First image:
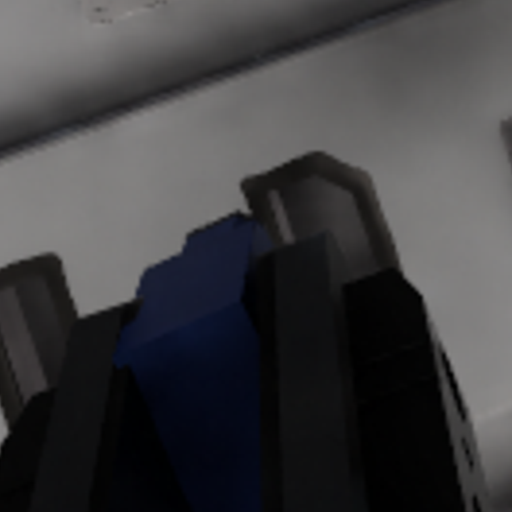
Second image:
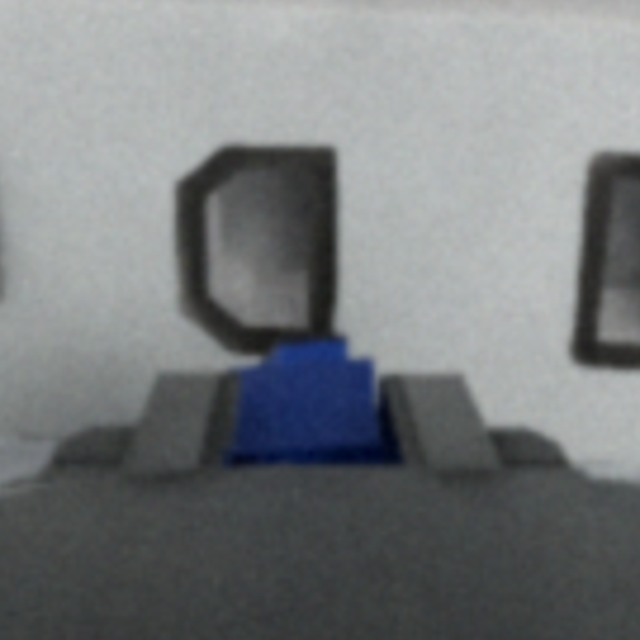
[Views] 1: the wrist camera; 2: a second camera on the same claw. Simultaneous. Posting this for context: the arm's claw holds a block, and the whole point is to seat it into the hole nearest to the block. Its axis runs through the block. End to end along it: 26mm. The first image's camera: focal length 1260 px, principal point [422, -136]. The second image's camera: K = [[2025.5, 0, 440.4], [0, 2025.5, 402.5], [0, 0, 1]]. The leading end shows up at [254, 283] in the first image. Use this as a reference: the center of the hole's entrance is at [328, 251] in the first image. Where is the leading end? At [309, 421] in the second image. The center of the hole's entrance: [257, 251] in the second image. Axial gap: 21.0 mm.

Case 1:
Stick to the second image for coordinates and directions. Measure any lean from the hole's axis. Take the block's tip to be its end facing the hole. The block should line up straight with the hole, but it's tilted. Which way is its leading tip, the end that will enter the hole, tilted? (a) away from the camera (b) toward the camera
a
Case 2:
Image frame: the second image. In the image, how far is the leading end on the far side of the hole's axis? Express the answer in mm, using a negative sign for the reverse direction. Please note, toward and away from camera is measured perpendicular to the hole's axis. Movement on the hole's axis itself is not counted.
4
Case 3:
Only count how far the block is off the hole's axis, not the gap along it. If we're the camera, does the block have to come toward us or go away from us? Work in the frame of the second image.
toward us
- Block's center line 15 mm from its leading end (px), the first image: [241, 359]
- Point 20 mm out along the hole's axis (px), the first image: [325, 298]
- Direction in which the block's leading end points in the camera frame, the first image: [-0.05, -0.15, 0.99]
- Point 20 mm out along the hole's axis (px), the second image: [237, 371]
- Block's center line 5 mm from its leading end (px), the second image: [310, 446]
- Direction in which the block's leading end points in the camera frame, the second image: [-0.06, -0.43, 0.90]
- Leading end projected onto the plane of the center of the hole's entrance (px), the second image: [324, 292]
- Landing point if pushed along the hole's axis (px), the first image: [267, 236]
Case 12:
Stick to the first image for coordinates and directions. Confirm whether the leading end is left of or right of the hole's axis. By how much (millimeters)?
8 mm left
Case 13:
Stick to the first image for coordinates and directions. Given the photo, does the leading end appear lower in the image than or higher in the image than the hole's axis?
Higher
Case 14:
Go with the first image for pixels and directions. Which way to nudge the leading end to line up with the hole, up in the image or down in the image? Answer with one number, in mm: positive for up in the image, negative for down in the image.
-2
